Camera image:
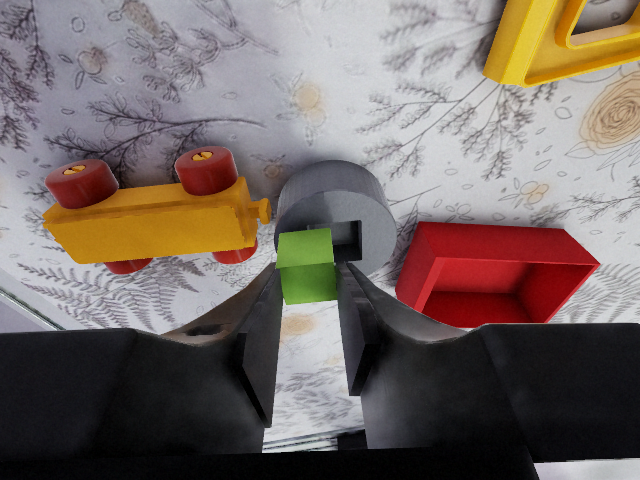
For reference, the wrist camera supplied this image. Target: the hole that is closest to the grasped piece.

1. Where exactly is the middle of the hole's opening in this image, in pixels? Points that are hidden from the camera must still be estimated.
(335, 243)

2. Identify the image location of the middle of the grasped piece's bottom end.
(308, 249)

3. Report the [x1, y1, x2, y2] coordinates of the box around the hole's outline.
[306, 219, 362, 264]

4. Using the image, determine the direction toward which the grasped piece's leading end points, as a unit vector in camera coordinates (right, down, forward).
[-0.04, -0.62, 0.78]

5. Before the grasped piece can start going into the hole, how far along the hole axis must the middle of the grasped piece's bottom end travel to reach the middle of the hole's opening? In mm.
4.4 mm

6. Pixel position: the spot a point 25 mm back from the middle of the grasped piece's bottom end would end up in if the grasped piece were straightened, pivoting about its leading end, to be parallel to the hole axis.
(308, 286)

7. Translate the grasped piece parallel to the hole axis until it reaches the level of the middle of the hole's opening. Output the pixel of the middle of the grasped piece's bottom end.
(307, 243)

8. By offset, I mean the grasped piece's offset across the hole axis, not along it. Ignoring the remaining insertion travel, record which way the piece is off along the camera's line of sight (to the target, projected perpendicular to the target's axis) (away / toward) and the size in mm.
Toward, 1.1 mm

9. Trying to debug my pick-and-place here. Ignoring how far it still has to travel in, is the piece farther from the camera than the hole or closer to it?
Closer

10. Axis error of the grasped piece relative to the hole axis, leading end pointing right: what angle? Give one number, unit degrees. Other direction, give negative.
0

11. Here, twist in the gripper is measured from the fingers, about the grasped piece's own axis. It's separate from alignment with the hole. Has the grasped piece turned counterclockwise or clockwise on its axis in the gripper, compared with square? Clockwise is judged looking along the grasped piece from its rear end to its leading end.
Counterclockwise
